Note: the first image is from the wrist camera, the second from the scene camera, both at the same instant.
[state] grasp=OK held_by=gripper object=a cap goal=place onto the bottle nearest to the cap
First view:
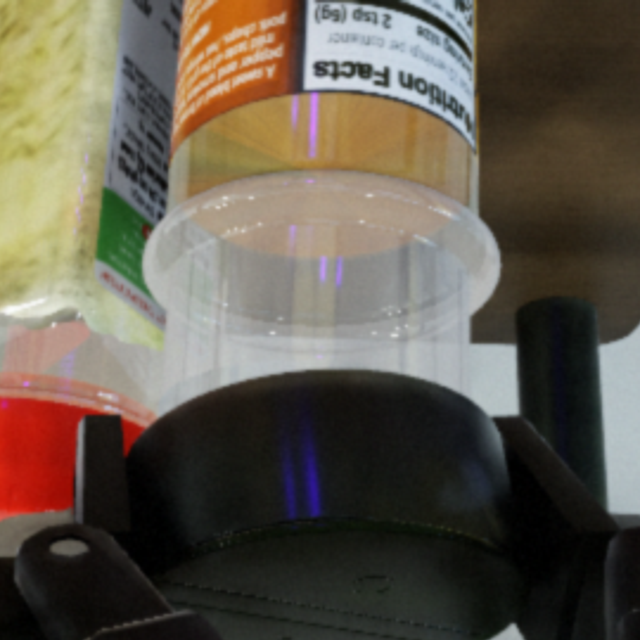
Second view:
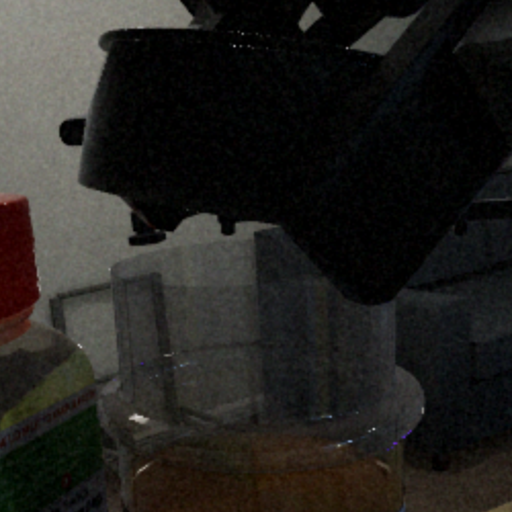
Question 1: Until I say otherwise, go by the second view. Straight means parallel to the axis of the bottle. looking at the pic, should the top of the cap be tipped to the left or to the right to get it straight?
left
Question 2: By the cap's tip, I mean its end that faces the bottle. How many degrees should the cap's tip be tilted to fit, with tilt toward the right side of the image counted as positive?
13°
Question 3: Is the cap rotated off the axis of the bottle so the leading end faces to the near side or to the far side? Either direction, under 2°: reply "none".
near side
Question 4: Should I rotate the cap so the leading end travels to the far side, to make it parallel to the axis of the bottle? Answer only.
yes
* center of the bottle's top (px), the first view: (316, 294)
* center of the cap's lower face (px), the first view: (307, 472)
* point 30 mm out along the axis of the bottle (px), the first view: (310, 478)
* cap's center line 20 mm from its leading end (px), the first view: (320, 599)
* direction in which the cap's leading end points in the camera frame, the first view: [0.00, -0.85, 0.52]
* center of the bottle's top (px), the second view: (253, 378)
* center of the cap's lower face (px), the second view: (243, 208)
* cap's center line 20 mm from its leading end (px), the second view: (268, 80)
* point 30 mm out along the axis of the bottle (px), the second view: (246, 202)
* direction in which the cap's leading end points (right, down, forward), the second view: [-0.15, 0.96, 0.25]
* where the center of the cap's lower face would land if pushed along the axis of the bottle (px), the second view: (250, 378)
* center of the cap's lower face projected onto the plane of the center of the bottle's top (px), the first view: (313, 294)
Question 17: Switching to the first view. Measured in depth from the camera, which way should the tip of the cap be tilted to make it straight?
Toward the camera
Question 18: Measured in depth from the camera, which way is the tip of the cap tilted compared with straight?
Away from the camera
